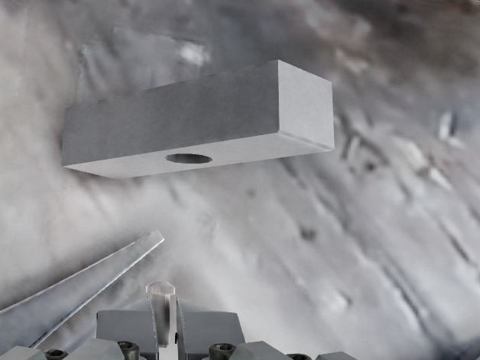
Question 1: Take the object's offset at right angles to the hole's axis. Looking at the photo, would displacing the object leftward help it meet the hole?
No

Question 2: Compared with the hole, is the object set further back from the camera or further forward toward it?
Further back

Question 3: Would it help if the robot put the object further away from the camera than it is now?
No
